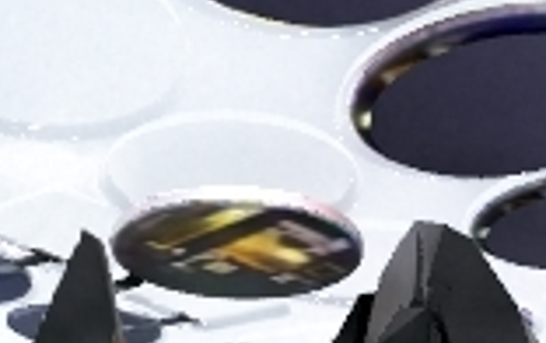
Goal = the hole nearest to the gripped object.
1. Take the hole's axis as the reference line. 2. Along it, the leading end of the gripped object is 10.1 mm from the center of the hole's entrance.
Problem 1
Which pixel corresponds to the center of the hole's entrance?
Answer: [229, 189]
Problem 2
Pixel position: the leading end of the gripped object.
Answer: [235, 242]
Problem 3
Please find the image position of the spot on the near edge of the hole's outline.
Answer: [231, 121]
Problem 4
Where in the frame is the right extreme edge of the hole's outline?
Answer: [360, 194]
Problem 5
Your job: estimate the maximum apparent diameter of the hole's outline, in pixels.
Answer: 261 px
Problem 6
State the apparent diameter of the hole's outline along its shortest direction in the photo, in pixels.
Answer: 119 px
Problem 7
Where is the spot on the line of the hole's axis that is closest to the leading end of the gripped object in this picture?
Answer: [228, 239]
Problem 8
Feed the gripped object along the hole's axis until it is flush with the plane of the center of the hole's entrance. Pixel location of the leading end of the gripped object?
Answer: [237, 192]
